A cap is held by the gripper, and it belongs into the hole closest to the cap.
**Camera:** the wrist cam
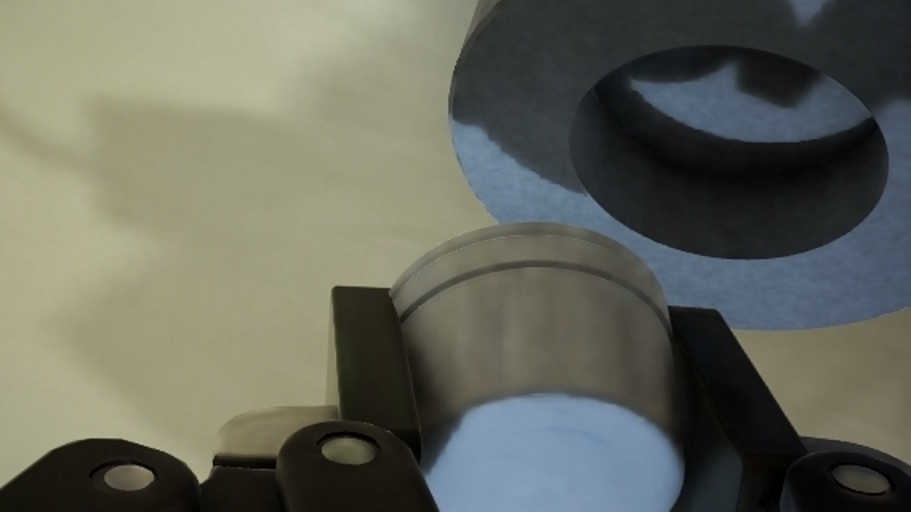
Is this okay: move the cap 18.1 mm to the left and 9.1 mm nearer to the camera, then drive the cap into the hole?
Not yet. That move goes the wrong way. Tilt the cap's rear end 16° to the left and 10° further from the camera, pivoting on its leading end. Shift the cap 18.1 mm to the right and 9.1 mm nearer to the camera. Then slide it straight in.

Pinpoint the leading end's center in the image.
[521, 326]

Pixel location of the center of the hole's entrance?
[722, 160]

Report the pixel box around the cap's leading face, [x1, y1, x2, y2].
[379, 219, 666, 419]

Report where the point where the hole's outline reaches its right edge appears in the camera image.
[883, 192]

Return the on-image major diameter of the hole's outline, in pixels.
321

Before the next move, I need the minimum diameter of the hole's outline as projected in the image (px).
212

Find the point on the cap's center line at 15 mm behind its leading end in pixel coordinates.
[533, 426]

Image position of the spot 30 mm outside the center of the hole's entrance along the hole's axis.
[685, 367]

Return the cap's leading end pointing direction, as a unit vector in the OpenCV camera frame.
[0.03, -0.66, 0.75]

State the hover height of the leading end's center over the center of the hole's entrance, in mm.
23.3

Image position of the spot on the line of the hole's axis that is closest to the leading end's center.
[694, 316]

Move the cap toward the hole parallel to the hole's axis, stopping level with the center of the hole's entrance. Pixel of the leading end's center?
[560, 178]
